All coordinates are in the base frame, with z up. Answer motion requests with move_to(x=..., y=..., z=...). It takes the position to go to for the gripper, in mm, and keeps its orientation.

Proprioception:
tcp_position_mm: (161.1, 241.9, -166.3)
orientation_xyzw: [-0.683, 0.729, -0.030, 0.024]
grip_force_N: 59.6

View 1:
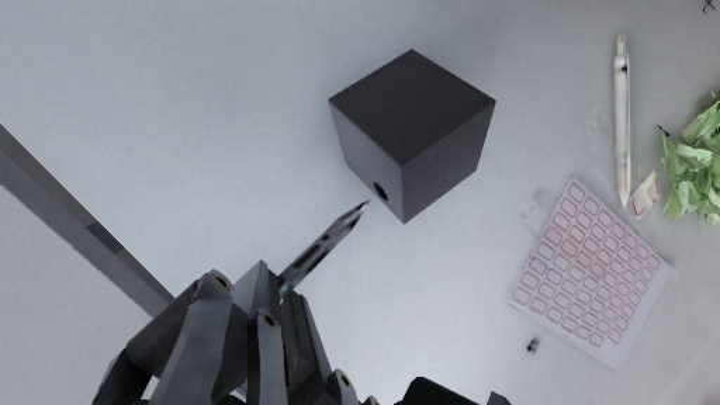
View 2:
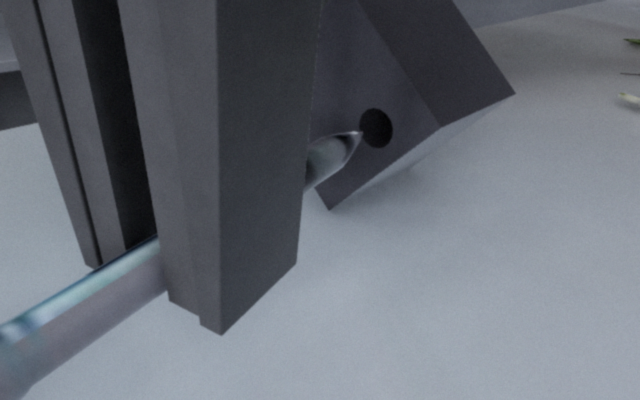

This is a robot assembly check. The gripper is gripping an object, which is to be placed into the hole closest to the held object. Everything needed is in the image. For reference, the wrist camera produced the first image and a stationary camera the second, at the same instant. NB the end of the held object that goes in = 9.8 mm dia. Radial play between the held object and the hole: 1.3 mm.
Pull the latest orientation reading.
[-0.683, 0.729, -0.030, 0.024]
